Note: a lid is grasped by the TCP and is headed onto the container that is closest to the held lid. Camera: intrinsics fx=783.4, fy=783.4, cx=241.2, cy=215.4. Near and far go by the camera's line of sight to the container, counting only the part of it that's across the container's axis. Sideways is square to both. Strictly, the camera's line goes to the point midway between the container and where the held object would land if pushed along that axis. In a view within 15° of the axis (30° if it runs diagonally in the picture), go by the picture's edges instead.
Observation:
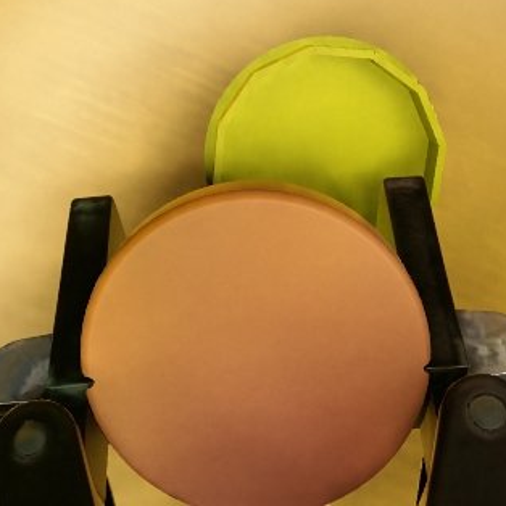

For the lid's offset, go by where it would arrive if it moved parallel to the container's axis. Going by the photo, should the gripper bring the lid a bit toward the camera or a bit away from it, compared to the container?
A bit toward the camera, 13.3 mm.
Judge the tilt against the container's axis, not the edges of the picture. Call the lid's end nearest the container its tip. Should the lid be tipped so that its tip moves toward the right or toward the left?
Its tip should move toward the left.
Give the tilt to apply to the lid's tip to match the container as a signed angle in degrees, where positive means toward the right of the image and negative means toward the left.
-4°
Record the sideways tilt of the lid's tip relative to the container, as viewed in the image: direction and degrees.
Right, 4°
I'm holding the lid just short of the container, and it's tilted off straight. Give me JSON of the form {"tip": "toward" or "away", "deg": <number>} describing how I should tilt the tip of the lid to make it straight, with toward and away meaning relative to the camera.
{"tip": "toward", "deg": 3}
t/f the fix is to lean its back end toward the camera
false
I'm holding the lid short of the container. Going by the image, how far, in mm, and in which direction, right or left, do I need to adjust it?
23.4 mm, right
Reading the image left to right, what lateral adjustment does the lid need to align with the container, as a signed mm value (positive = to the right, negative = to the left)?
+23.4 mm
